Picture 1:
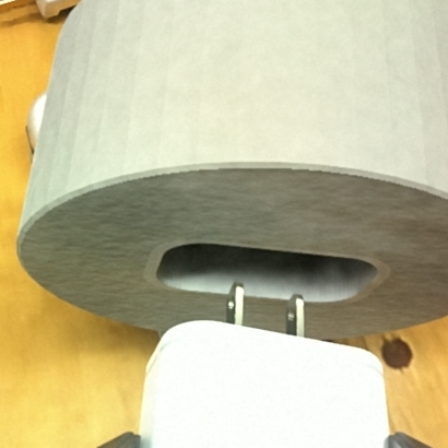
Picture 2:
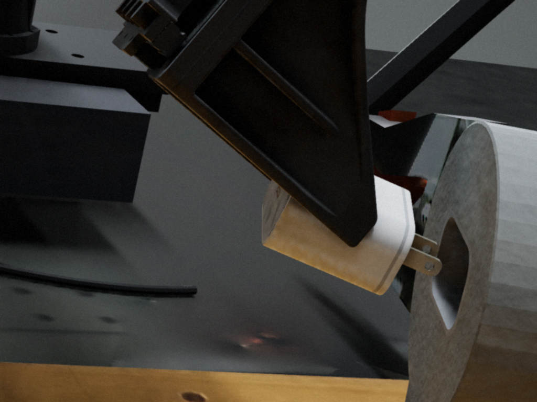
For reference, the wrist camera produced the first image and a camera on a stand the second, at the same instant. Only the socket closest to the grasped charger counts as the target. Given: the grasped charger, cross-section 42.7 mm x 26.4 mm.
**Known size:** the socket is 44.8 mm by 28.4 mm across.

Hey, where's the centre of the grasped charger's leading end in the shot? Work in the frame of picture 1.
(265, 291)

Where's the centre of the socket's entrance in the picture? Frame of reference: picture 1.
(265, 274)

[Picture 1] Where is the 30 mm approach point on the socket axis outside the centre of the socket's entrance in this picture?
(262, 431)

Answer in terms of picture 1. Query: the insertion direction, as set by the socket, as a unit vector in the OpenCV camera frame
[0.01, -0.81, 0.59]

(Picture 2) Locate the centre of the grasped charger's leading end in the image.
(438, 261)

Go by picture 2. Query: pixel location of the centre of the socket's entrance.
(450, 272)

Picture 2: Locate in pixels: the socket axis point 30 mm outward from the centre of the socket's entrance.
(362, 256)

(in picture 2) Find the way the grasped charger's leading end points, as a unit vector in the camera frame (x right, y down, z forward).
[0.90, 0.39, 0.18]

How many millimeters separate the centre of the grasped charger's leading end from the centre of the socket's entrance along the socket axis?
4.5 mm

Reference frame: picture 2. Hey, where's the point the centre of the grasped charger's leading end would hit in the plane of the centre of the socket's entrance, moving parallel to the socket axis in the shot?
(451, 263)

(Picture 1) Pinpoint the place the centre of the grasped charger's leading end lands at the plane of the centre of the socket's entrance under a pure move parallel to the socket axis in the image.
(265, 270)

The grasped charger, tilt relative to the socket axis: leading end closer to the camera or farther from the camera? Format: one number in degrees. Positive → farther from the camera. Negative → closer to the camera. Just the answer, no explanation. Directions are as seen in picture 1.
13

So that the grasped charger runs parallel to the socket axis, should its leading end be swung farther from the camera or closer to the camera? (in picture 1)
Closer

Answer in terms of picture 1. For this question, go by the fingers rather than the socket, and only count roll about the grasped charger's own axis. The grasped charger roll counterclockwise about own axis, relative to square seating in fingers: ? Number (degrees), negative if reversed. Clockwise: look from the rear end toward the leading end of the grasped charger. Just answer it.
-19

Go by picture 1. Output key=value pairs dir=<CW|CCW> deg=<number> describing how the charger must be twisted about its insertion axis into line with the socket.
dir=CCW deg=6

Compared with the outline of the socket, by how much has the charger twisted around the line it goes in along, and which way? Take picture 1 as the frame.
Clockwise, 6°.

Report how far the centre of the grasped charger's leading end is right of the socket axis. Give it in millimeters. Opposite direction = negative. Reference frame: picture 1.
0.0

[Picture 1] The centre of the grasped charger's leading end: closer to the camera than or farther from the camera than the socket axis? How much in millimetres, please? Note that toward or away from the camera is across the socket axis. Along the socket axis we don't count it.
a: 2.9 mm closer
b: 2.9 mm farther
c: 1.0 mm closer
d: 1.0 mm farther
a

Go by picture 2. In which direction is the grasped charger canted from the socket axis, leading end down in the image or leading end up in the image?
Down

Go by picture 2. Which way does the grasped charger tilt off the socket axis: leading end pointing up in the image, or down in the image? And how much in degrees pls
Down, 13°
